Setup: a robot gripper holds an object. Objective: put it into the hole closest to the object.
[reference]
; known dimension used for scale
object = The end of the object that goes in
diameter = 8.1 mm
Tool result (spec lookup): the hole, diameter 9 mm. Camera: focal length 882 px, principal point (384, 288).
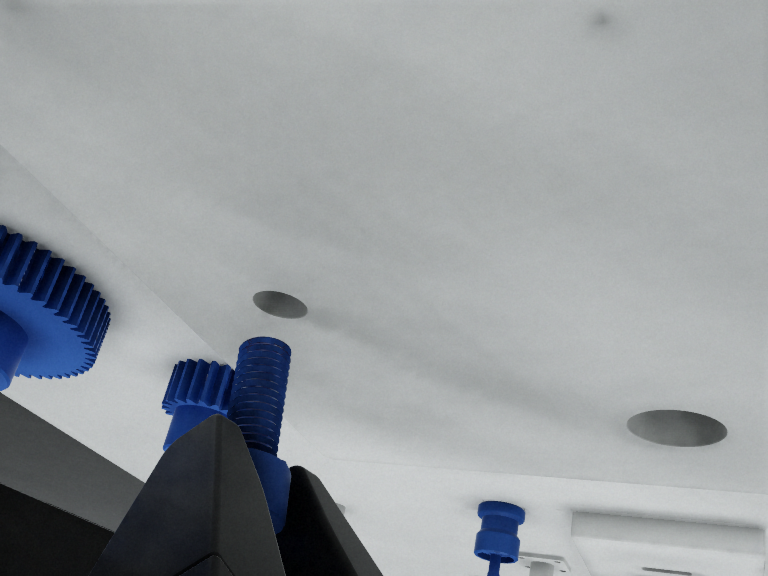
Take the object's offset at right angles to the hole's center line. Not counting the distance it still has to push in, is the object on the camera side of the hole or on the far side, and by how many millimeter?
On the camera side, 2.9 mm.

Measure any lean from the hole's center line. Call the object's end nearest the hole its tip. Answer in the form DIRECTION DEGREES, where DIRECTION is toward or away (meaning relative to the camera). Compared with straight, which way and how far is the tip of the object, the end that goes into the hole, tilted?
away 12

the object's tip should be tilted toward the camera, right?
yes

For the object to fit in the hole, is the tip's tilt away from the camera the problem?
Yes

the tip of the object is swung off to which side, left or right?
left

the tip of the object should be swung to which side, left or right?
right

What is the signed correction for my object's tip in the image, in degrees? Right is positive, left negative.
6°
